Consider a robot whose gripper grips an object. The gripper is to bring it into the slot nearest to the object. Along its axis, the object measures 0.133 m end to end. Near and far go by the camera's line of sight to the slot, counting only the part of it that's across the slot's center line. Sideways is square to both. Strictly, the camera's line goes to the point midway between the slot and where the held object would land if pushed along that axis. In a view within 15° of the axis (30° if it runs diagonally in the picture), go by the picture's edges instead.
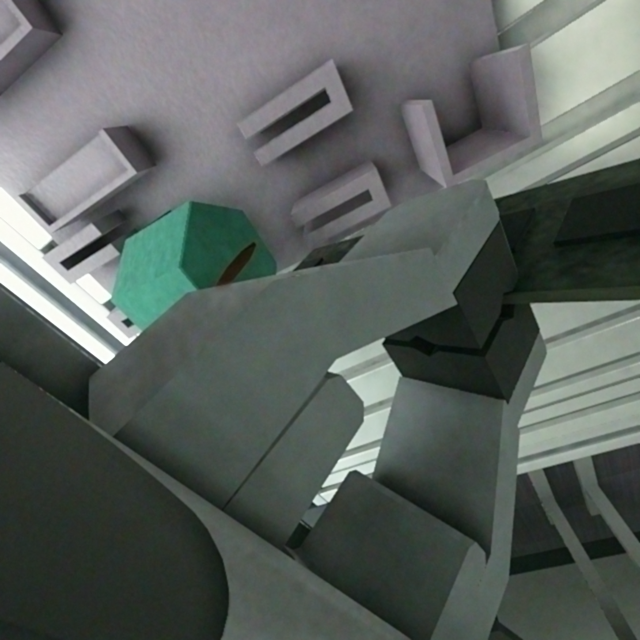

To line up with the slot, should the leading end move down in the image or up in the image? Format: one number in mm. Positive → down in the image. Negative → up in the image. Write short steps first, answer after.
Leading end at (288, 278), slot at (237, 264)
Gap along the axis ≈ 16.9 mm
Pushed straight in, it lands at (251, 291)
Its miss has a component of 30.1 px down in the image
Scale that way ≈ 2.81 px/mm
Offset = 30.1 / 2.81 = 10.7 mm
=> -10.7
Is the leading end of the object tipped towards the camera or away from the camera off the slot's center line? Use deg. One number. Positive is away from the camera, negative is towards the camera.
26
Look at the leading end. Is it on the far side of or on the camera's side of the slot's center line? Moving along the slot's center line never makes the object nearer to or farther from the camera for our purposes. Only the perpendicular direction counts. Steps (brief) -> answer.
Leading end at (288, 278), slot at (237, 264)
Gap along the axis ≈ 16.9 mm
Pushed straight in, it lands at (251, 291)
Its miss has a component of 1.8 px away from the camera
Scale that way ≈ 1.74 px/mm
Offset = 1.8 / 1.74 = 1.0 mm
=> far side
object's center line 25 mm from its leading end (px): (335, 269)
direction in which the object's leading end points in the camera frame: [-0.61, -0.01, 0.79]
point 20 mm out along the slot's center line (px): (282, 245)
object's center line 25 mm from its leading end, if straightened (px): (353, 254)
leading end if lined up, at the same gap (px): (274, 248)
